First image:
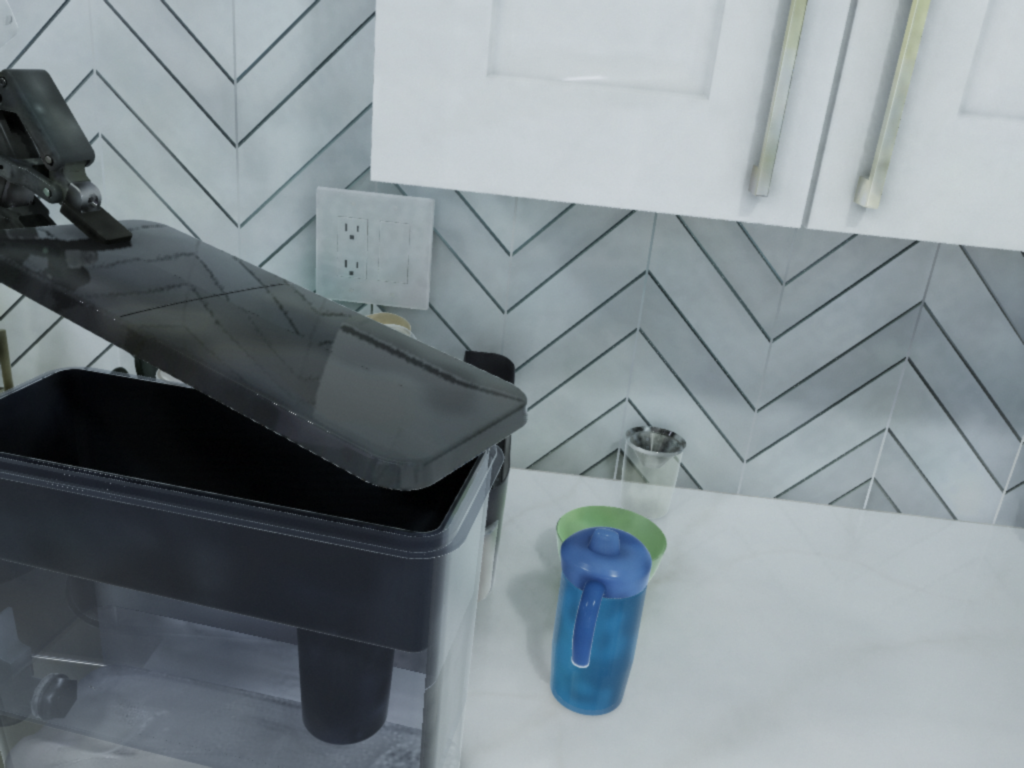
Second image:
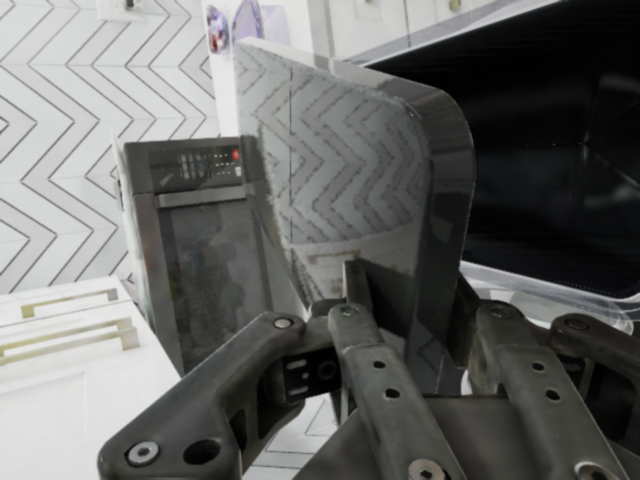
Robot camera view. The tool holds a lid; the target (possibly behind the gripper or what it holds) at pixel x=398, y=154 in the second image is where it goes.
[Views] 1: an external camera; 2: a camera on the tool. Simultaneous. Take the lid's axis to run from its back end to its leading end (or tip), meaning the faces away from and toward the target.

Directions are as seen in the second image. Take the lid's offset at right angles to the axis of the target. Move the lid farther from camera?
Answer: No

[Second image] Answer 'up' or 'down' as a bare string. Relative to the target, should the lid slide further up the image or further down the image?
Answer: up

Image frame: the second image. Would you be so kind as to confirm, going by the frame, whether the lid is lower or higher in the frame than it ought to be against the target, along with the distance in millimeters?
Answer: Lower, 6 mm

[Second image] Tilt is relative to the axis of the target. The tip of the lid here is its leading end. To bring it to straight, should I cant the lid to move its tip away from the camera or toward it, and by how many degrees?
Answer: Tip away from the camera, 10°

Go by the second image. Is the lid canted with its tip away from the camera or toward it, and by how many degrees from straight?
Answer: Tip toward the camera, 10°

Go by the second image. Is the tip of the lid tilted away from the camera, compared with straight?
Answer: No
